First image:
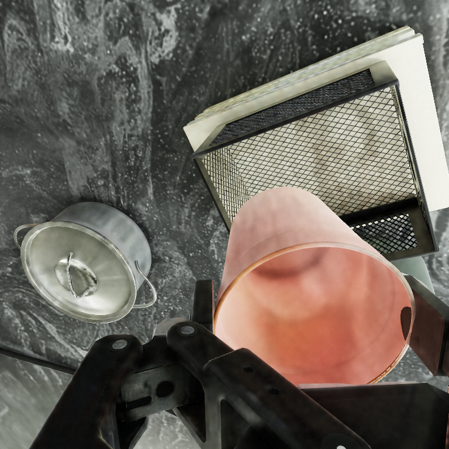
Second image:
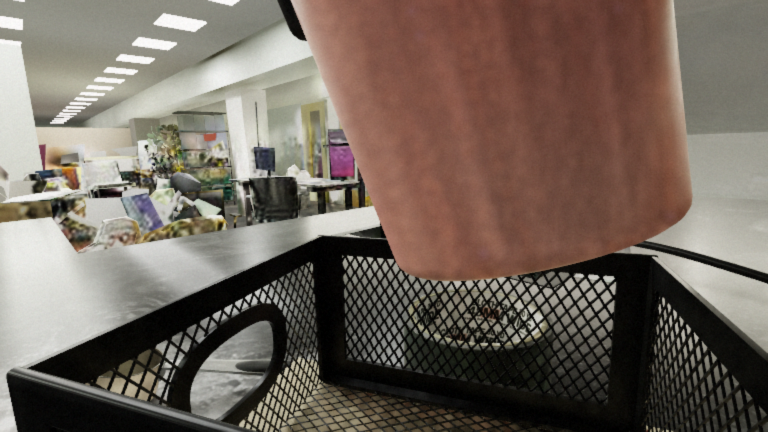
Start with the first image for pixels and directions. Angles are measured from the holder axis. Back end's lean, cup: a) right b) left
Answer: a

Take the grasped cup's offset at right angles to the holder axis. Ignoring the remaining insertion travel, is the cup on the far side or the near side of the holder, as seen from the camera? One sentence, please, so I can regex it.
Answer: It is on the far side.

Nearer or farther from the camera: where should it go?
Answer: nearer

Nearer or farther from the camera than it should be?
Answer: farther

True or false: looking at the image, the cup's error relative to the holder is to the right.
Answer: False

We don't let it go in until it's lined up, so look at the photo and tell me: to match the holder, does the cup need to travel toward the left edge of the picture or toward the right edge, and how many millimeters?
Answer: Toward the right edge, 14.5 mm

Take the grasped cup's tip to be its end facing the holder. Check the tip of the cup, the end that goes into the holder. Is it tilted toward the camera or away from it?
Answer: Away from it
